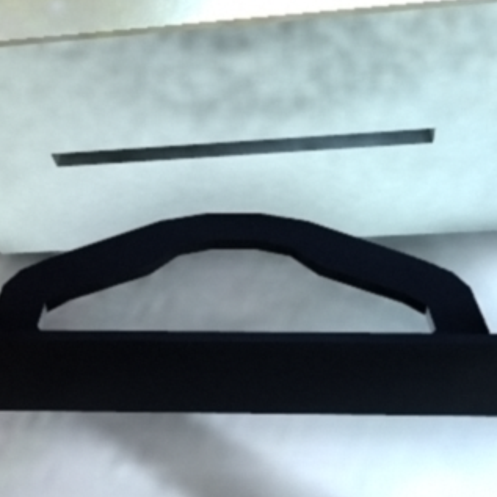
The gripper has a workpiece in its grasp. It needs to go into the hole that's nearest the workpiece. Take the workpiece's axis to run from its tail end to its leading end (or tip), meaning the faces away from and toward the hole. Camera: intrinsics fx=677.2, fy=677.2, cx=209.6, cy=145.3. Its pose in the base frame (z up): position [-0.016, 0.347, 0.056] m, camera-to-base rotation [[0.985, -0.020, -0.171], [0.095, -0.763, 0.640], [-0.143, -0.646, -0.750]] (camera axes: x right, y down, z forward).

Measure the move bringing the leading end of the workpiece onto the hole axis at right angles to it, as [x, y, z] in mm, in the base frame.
[0.3, 0.0, 0.0]

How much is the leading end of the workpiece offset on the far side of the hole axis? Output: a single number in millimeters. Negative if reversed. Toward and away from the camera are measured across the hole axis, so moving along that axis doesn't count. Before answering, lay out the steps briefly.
Leading end at (233, 217), hole at (237, 148)
Gap along the axis ≈ 11.3 mm
Pushed straight in, it lands at (235, 148)
Its miss has a component of 0.1 px to the far side
Scale that way ≈ 4.79 px/mm
Offset = 0.1 / 4.79 = 0.0 mm
So: 0.0

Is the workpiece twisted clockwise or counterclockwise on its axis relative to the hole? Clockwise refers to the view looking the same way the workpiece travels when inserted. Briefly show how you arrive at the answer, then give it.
Across its leading end, its midline runs from (161, 217) to (306, 218)
Matched to the hole, that would run from (162, 224) to (306, 211)
So it's rolled about 7° clockwise
So: clockwise

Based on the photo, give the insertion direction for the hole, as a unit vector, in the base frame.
[-0.06, 1.00, 0.00]

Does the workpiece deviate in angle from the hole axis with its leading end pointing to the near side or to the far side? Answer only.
far side

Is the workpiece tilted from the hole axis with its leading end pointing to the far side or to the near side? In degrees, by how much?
far side, 19°

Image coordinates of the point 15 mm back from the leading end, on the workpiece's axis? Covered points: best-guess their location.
(234, 304)

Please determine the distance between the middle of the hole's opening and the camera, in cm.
9.1 cm

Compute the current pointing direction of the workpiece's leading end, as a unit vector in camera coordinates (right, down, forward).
[0.03, -0.51, 0.86]

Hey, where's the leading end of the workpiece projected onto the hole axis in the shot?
(236, 217)
